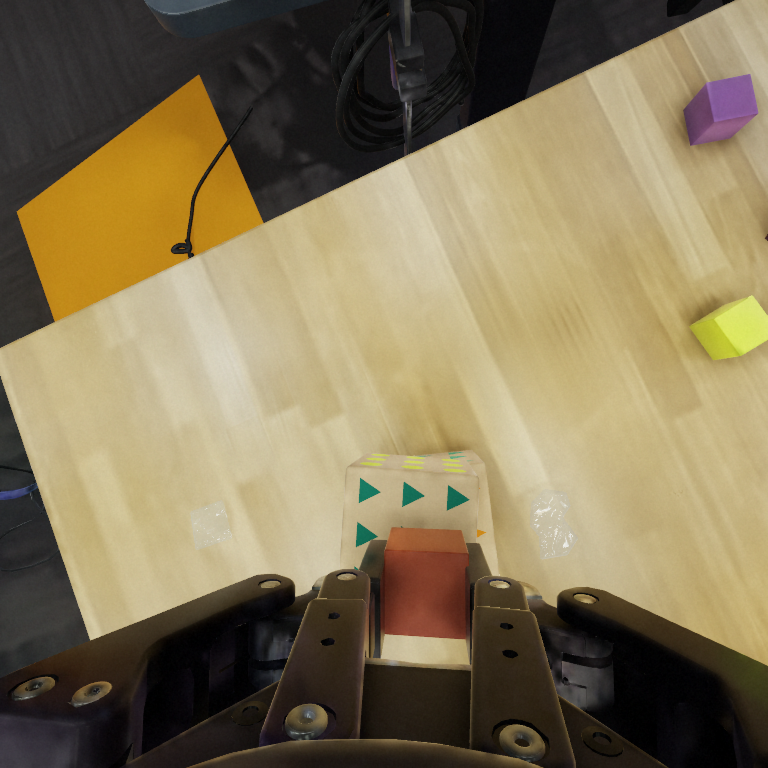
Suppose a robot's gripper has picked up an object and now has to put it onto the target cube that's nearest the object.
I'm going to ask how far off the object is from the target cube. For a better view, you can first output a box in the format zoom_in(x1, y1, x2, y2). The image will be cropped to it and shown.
zoom_in(280, 400, 600, 720)
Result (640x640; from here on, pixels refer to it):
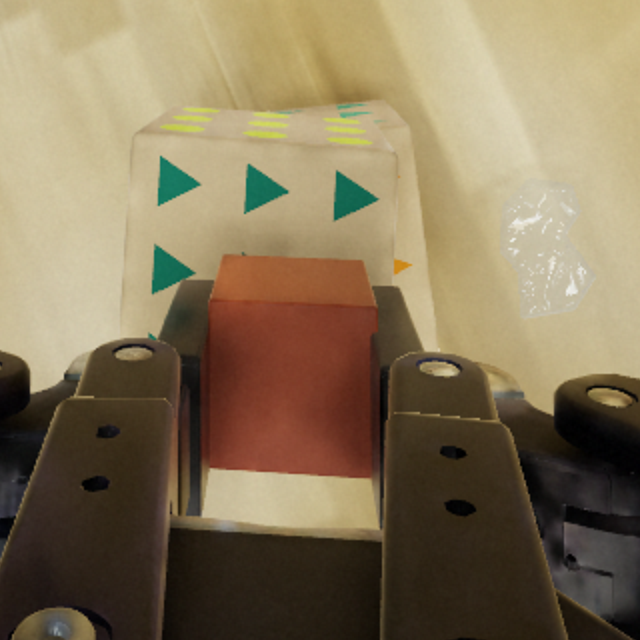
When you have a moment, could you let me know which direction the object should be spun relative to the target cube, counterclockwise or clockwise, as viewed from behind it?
Clockwise
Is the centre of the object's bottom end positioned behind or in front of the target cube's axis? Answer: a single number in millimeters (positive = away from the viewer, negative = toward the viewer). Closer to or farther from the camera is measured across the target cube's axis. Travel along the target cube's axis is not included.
2.5
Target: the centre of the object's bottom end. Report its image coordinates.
[291, 327]
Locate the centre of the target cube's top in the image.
[255, 279]
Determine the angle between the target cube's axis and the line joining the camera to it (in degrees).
17°
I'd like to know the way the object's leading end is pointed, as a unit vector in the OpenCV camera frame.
[0.10, 0.05, 0.99]
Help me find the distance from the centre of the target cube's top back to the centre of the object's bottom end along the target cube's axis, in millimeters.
16.6 mm
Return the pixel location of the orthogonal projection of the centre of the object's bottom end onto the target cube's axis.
[250, 307]
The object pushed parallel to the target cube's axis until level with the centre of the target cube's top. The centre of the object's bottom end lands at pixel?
[292, 297]
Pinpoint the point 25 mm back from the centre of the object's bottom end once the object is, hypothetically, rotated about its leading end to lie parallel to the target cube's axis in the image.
[290, 387]
